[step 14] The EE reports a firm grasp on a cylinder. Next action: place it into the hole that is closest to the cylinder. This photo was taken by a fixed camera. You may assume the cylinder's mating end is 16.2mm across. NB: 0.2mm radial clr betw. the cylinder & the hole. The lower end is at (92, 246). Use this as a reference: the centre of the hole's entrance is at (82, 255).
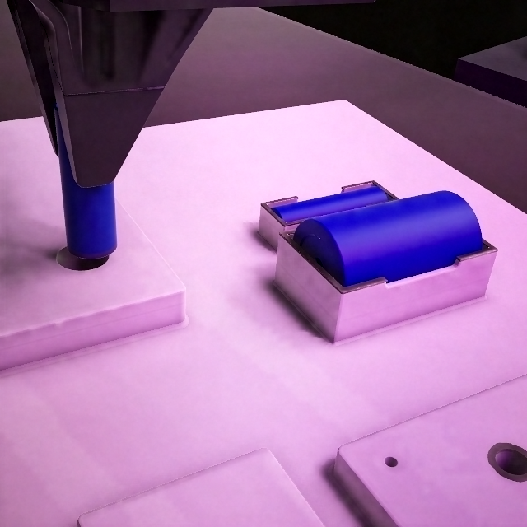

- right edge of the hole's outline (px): (108, 254)
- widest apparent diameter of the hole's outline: 52 px
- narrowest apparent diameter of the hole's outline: 27 px
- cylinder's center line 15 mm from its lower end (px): (89, 206)
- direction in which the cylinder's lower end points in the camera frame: [-0.07, 0.83, 0.55]
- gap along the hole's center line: 4.0 mm
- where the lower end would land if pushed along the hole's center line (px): (93, 256)

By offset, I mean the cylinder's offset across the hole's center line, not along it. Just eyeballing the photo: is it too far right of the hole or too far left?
It's too far right.

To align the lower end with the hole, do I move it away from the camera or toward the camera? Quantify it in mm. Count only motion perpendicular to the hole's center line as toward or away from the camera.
away, 0.9 mm

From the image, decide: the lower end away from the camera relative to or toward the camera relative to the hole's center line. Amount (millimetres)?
toward, 0.9 mm
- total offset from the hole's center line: 3.4 mm
